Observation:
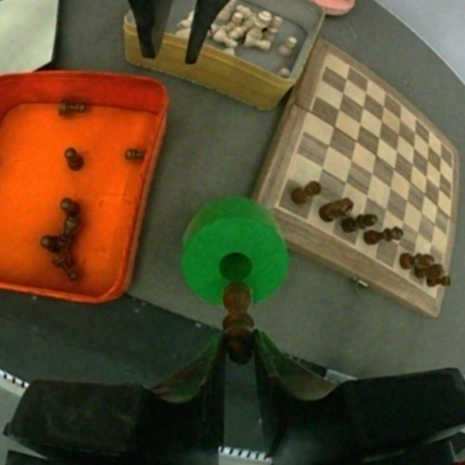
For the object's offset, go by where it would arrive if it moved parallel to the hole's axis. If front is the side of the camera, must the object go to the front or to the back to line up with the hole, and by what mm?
To the front, 8.7 mm.
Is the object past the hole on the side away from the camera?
Yes
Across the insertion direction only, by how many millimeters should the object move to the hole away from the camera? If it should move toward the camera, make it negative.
-8.7 mm
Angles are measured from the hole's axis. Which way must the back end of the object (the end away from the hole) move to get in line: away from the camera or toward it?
Away from the camera
